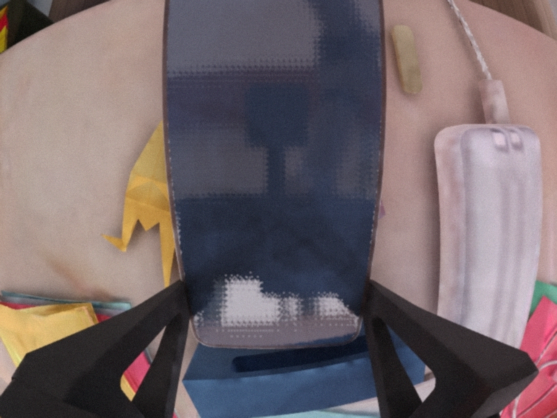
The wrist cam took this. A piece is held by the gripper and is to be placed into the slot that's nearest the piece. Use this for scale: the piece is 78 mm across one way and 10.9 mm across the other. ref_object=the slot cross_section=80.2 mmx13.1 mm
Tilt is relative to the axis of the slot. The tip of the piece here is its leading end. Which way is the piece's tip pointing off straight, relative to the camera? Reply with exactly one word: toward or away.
away
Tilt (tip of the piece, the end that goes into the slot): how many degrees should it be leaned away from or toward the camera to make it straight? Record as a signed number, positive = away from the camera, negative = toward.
-10.2°
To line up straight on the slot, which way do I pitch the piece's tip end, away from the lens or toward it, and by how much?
Toward the lens, 10.2°
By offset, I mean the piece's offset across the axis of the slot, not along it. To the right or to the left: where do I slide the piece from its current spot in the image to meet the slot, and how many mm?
To the right, 15.9 mm
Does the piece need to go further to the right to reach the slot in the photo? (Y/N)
Y
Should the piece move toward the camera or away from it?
toward
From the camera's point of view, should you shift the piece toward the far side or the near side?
The near side
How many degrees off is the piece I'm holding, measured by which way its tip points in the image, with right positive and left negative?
-9.4°
